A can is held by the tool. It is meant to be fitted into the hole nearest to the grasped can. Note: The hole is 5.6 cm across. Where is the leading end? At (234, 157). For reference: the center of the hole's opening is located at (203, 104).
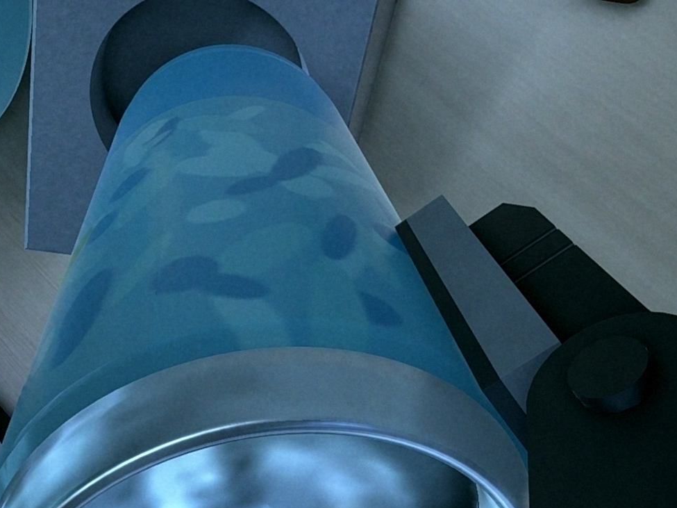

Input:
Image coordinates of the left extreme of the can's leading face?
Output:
(120, 156)
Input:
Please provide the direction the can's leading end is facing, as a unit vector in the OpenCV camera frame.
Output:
[-0.16, -0.47, 0.87]
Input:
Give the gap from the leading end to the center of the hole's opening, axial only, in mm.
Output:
25
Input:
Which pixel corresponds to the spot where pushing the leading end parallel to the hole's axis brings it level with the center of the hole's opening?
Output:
(231, 125)
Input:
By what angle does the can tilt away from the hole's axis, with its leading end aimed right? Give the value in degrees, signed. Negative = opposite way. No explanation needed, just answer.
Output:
-1
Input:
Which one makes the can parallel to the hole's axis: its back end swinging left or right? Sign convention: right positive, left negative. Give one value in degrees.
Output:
-1
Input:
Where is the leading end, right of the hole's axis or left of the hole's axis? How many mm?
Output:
7 mm right
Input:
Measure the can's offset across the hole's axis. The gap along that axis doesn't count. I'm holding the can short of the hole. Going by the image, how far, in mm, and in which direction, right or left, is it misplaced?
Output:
7 mm, right
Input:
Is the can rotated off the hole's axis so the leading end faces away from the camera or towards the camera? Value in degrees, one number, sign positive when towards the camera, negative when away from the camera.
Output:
0
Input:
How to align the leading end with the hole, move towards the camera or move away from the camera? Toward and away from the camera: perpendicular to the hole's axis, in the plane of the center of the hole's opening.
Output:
Towards
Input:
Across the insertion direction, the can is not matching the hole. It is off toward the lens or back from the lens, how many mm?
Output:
Back from the lens, 5 mm.
